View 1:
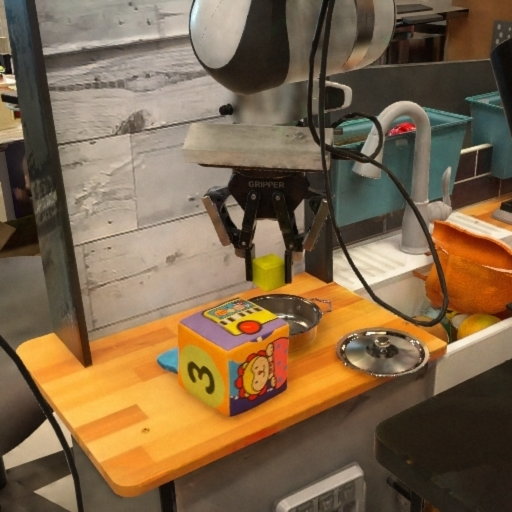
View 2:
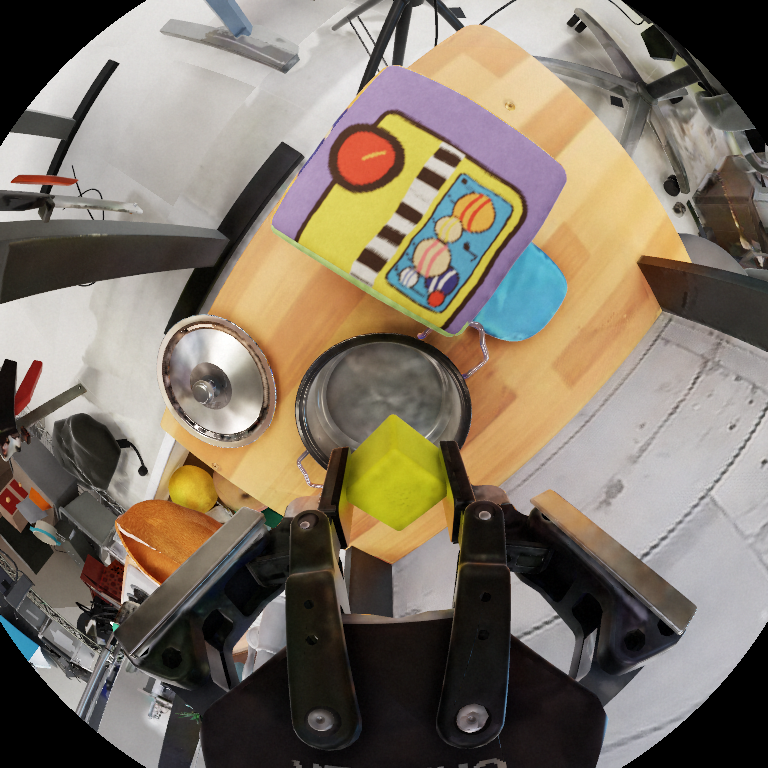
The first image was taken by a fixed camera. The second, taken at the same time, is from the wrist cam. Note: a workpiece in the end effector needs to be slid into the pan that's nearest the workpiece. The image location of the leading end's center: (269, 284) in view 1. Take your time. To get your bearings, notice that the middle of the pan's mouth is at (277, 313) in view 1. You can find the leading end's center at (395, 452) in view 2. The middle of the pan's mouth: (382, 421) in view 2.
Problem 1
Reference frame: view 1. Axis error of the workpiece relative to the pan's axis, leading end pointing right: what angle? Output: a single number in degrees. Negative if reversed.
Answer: 0
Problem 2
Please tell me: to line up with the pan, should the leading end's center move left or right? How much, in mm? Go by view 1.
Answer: 7.5 mm right
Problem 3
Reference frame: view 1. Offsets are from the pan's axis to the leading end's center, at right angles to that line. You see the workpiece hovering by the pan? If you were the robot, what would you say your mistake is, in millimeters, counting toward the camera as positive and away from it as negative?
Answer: +4.8 mm
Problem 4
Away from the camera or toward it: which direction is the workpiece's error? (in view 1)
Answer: Toward the camera.
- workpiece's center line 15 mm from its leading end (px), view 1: (269, 272)
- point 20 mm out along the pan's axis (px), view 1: (276, 298)
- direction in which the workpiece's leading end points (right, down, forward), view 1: [0.03, 0.91, 0.42]
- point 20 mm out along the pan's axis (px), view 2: (382, 441)
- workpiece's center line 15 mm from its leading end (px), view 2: (396, 473)
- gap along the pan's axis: 39.7 mm
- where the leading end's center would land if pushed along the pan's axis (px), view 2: (393, 411)
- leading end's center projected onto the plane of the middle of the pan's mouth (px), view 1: (270, 316)
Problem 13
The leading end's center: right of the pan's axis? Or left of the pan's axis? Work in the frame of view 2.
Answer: right
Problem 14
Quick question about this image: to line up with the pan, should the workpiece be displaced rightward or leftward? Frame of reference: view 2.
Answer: It should be displaced leftward.
